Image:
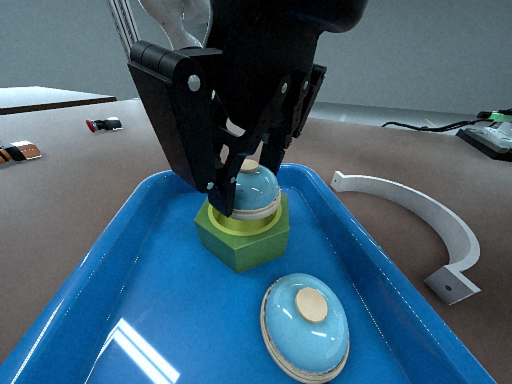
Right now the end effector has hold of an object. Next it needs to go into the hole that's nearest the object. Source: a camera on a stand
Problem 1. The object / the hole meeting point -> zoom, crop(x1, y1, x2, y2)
crop(180, 150, 300, 270)
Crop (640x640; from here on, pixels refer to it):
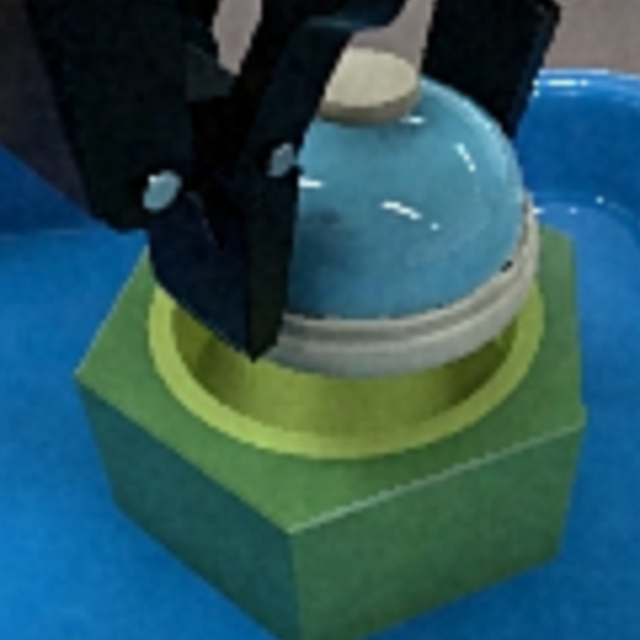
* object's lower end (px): (362, 254)
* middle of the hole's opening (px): (347, 298)
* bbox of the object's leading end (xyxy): [188, 161, 534, 382]
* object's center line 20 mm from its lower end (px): (361, 169)
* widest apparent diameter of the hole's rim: 349 px
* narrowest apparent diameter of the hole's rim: 236 px
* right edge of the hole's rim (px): (518, 291)
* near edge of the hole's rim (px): (350, 435)
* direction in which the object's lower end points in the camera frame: [-0.02, 0.79, 0.61]
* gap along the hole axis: 14.1 mm
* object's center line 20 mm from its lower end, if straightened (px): (360, 169)
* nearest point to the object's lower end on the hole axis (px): (345, 245)
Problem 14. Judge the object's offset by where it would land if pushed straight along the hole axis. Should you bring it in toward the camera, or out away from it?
Out away from it
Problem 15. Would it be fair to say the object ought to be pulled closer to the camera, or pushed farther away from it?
pushed
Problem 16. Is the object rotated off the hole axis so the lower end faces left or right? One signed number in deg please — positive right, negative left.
-0.3
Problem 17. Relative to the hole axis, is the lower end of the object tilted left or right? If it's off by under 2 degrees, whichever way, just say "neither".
neither
